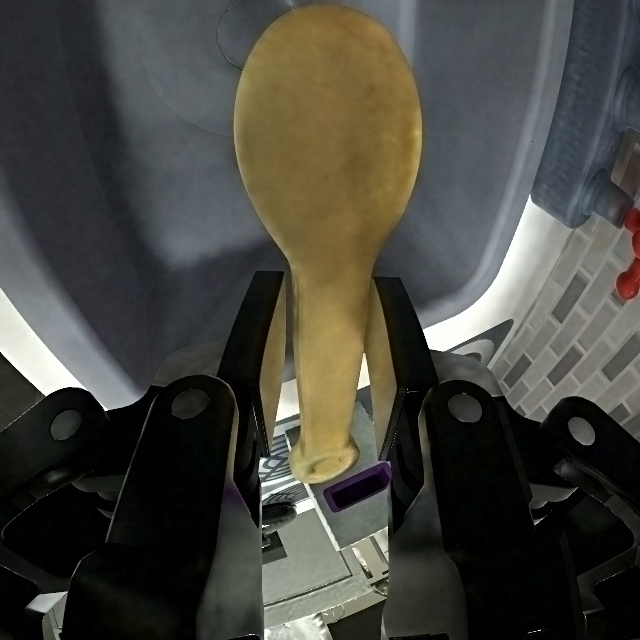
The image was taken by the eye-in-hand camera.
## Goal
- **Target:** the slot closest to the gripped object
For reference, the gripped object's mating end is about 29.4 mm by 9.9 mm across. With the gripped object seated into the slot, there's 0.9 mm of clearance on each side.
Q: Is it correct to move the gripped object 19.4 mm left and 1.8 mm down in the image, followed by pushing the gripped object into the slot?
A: No. That move goes the wrong way. Tilt the gripped object's tail end 14° down in the image, pivoting on its leading end. Turn it 7° counterclockwise, as seen from its tail end. Move the gripped object 19.4 mm right and 1.8 mm down in the image. Then slide it straight in.
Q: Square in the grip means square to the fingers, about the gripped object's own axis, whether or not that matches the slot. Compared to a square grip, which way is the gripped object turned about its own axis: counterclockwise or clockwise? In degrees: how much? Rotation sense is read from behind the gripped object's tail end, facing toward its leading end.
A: 18° counterclockwise
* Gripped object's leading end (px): [323, 474]
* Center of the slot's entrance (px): [360, 486]
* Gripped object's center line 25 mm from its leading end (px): [324, 444]
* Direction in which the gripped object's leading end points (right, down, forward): [-0.01, 0.83, 0.56]
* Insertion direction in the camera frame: [0.00, 0.66, 0.75]
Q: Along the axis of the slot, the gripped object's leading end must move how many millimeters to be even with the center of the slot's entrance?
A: Hard to tell from nearly end-on: probably 13 to 32 mm. A side view would help.
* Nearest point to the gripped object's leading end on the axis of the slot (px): [366, 476]
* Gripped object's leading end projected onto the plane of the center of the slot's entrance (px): [322, 484]
